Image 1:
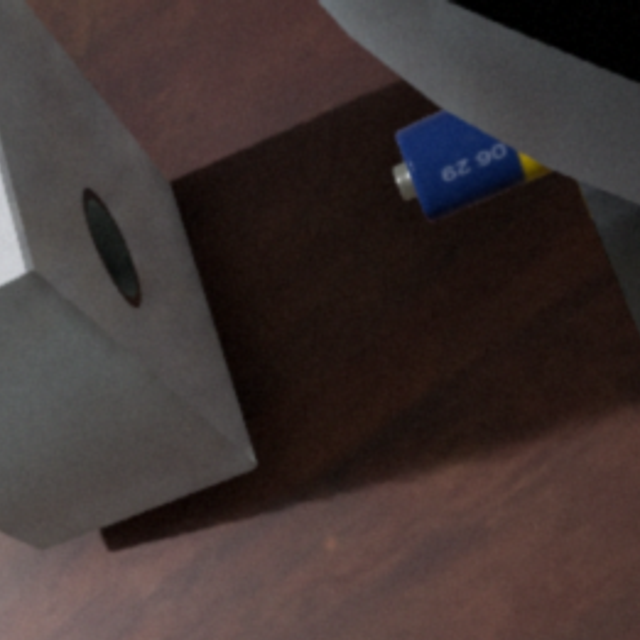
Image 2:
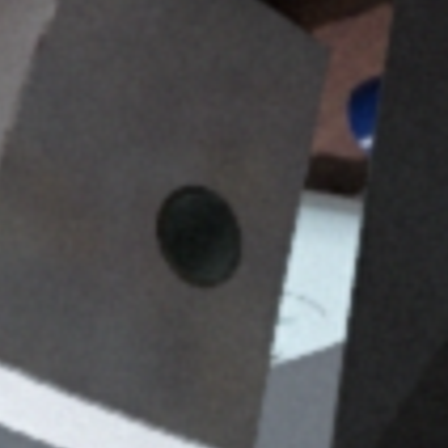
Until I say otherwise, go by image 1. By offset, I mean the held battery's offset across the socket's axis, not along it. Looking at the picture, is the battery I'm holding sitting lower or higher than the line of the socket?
lower
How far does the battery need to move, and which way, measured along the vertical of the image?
7.1 mm toward the top
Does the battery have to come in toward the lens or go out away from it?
in
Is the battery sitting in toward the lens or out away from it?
out
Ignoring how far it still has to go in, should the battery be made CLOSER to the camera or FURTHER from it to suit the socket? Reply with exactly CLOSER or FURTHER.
CLOSER
